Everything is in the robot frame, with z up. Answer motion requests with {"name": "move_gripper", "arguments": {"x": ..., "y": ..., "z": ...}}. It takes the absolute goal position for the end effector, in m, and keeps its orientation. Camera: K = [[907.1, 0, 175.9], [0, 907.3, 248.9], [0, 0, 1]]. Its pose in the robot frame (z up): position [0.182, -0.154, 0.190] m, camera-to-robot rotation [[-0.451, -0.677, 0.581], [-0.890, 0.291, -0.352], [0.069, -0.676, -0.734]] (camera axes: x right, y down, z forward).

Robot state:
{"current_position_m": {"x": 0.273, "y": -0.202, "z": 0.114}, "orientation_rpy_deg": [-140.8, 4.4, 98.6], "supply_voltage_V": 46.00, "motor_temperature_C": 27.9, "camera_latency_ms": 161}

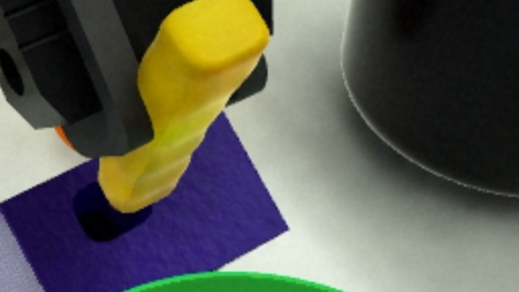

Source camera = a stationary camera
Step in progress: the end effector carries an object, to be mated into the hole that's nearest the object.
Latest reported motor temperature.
27.9 C
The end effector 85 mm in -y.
{"name": "move_gripper", "arguments": {"x": 0.273, "y": -0.287, "z": 0.114}}
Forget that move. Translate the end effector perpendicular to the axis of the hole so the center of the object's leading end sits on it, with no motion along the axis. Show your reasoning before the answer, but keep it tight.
Now at {"x": 0.273, "y": -0.202, "z": 0.114}
Move by {"x": 0.000, "y": 0.001, "z": 0.000}
x: 0.273 + 0.000 = 0.273
y: -0.202 + 0.001 = -0.201
z: 0.114 + 0.000 = 0.114
Answer: {"name": "move_gripper", "arguments": {"x": 0.273, "y": -0.201, "z": 0.114}}
